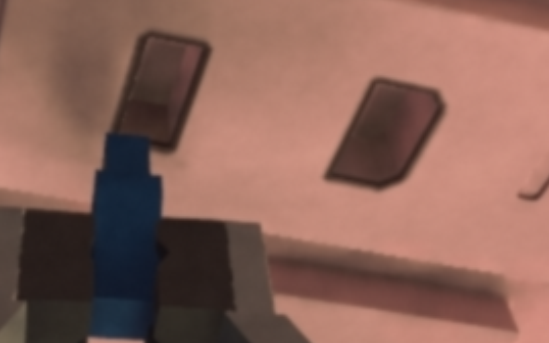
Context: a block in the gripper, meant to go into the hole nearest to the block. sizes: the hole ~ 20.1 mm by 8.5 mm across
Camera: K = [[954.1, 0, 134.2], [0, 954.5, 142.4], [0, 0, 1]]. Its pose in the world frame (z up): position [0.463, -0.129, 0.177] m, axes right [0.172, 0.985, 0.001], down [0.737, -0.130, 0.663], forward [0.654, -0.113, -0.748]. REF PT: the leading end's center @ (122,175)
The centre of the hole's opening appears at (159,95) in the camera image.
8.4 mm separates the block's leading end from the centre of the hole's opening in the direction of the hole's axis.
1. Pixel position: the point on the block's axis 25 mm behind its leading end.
(121,314)

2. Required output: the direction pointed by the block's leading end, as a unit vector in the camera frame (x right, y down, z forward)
[-0.01, -0.72, 0.69]

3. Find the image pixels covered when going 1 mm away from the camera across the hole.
5.1

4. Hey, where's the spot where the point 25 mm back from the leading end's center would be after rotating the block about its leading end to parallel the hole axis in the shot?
(120,305)

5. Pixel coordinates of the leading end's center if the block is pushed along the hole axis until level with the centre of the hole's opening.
(122,138)

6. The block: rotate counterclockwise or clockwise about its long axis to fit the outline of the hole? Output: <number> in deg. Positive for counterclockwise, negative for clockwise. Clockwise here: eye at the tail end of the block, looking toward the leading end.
-8

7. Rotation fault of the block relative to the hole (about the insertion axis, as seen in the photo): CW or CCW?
CCW

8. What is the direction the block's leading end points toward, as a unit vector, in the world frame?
[-0.08, 0.01, -1.00]

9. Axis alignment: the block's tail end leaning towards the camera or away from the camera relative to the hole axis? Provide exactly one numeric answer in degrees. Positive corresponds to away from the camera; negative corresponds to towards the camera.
5

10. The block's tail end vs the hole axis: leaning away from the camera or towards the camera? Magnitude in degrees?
Away, 5°

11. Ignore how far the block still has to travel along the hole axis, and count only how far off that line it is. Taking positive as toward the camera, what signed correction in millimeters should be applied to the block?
+9 mm

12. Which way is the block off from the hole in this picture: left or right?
left

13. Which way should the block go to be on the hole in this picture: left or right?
right

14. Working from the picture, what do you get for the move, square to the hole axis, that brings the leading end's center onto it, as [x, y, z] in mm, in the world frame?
[-7.6, 7.1, 0.0]

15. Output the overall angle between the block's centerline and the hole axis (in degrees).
5°
